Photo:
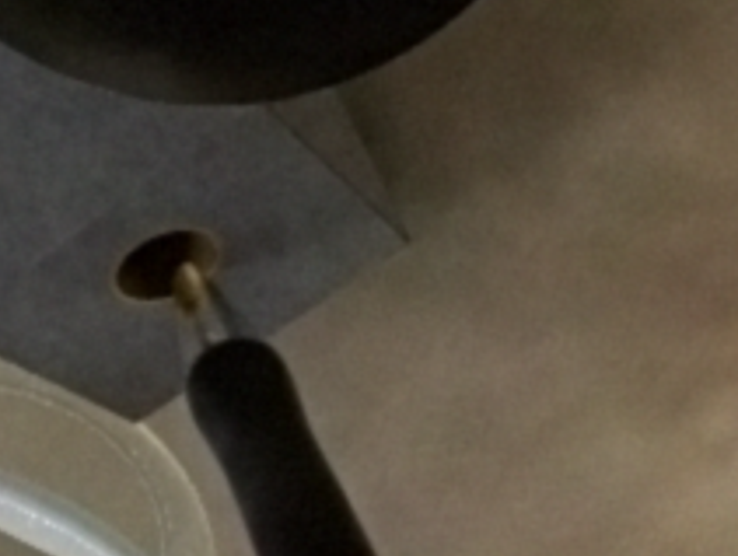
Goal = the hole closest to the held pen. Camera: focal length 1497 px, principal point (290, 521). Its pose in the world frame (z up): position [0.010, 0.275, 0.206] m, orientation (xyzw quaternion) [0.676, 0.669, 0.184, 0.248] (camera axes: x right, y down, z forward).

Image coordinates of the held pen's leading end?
(184, 271)
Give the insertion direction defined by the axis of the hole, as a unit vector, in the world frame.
[-0.47, -0.41, -0.79]
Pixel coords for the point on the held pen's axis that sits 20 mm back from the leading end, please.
(236, 383)
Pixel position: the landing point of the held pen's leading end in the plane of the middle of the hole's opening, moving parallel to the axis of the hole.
(183, 269)
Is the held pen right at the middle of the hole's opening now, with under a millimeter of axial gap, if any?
yes
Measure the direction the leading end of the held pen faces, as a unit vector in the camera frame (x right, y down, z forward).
[-0.32, -0.71, 0.62]
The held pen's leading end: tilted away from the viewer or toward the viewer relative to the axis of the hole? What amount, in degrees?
15 degrees away
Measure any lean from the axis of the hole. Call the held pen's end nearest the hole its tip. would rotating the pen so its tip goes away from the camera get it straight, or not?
no
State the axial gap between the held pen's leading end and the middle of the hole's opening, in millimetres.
0
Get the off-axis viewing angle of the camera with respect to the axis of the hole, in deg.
56
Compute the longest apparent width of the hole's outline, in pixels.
106
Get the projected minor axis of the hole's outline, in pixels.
61
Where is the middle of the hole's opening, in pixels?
(167, 266)
